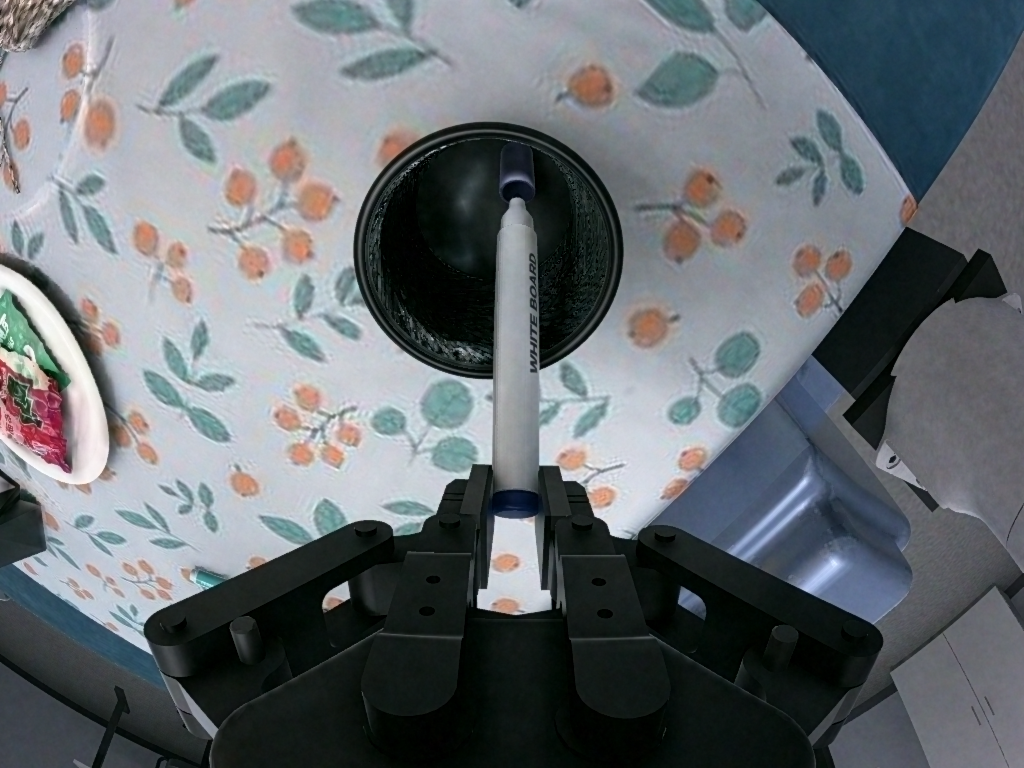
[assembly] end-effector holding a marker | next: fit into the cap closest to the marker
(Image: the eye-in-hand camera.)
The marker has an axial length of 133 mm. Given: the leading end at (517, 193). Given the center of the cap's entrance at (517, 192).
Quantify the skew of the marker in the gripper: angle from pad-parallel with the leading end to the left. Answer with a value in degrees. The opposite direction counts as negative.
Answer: 0

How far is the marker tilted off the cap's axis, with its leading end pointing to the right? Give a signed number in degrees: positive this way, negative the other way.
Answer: 1

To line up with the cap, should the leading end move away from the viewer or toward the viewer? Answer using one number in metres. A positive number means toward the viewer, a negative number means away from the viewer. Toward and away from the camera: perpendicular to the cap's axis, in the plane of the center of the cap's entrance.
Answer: -0.0073
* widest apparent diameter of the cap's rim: 30 px
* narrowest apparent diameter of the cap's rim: 22 px
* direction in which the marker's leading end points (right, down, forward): [0.01, -0.89, 0.46]
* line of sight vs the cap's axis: 41°
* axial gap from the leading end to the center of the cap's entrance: 0.0091 m
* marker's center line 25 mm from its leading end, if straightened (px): (517, 235)
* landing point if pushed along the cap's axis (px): (516, 180)
